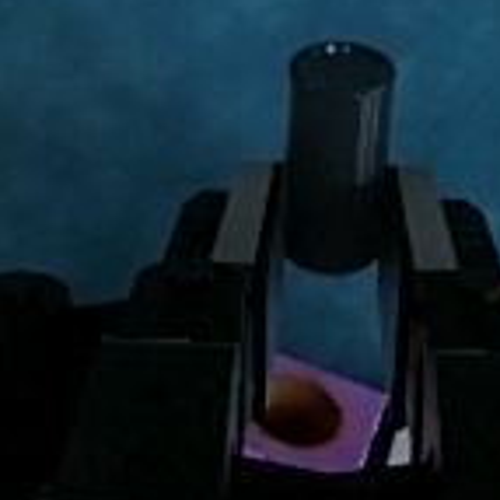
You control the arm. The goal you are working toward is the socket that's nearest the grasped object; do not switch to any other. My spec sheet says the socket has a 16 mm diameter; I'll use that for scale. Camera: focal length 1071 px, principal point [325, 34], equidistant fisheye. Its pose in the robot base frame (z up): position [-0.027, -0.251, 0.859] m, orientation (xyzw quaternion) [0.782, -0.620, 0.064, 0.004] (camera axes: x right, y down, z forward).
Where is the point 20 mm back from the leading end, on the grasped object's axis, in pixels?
[338, 135]
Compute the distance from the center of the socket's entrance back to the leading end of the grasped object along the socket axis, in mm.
34.6
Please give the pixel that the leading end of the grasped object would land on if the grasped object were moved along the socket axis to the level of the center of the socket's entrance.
[280, 397]
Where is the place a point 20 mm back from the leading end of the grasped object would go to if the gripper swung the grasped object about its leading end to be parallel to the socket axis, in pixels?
[364, 137]
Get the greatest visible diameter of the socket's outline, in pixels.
94
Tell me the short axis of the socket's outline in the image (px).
65
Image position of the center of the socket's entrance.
[296, 411]
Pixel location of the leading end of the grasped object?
[330, 244]
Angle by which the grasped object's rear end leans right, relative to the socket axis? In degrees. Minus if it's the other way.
-11
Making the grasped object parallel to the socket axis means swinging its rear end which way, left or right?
Right
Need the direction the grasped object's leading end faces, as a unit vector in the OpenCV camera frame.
[-0.05, 0.89, 0.45]
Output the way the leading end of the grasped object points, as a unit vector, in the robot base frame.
[-0.83, -0.19, -0.52]
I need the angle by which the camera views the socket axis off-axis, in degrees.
45
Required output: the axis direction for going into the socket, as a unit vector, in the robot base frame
[-0.86, 0.00, -0.51]
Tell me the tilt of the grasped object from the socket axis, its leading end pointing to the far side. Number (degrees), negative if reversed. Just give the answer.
3
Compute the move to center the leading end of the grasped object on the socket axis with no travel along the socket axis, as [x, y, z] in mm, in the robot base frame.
[-1.4, -3.0, 2.3]
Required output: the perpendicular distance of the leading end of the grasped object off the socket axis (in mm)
4.0
